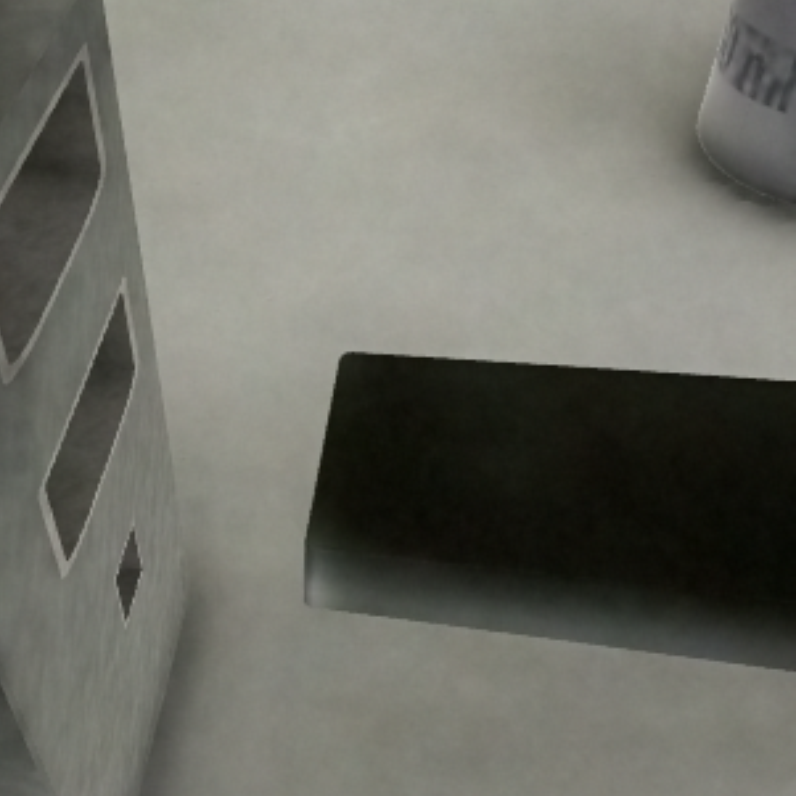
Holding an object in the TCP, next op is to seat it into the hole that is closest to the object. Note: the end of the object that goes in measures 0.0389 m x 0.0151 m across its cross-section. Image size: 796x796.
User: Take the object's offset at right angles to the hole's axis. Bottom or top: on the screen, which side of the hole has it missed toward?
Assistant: bottom

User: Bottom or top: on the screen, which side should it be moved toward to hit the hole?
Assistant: top

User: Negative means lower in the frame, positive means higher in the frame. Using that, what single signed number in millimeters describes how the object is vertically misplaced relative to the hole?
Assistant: -5.3 mm

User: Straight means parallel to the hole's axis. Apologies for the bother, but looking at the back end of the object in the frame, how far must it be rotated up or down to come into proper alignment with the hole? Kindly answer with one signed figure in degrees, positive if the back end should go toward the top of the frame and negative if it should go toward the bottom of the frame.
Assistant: +2°

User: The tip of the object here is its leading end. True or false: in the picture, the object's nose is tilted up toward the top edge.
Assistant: True

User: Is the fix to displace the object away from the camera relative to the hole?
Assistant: No
